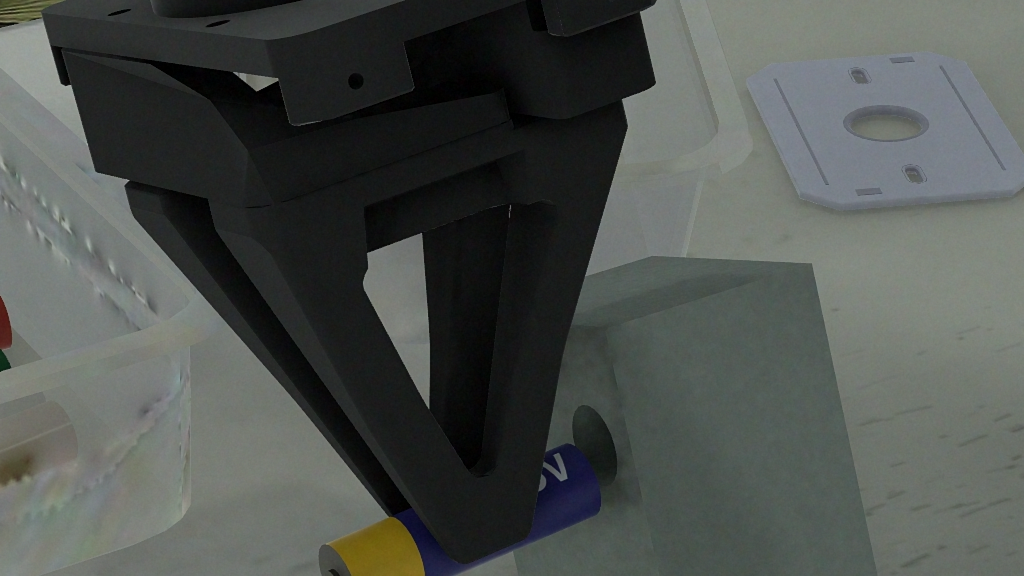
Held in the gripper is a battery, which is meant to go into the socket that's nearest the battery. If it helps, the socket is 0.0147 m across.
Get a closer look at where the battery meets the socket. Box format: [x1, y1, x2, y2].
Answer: [250, 216, 610, 576]
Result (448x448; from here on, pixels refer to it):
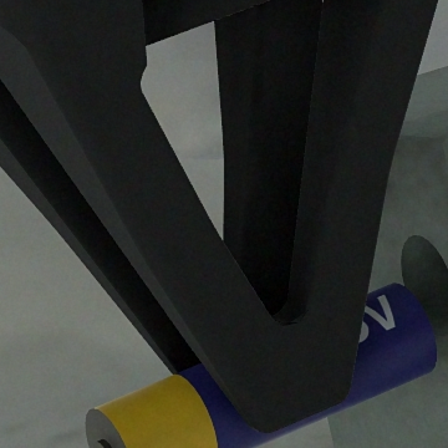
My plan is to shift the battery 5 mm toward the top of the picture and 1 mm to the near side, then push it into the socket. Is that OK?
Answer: No. Tilt the battery's tail end 4 deg toward the top of the picture, pivoting on its leading end. Then make that move, and slide it straight in.
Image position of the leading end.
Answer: [411, 327]
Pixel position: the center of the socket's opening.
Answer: [428, 285]
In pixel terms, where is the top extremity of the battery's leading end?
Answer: [393, 282]
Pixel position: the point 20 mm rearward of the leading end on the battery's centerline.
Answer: [290, 379]
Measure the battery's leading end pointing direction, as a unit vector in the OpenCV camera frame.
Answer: [0.84, -0.33, 0.42]
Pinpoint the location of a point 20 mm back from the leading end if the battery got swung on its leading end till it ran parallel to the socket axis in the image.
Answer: [287, 369]
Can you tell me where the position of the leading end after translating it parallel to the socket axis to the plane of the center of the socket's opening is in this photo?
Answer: [436, 319]
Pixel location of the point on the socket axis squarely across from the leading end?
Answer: [404, 294]
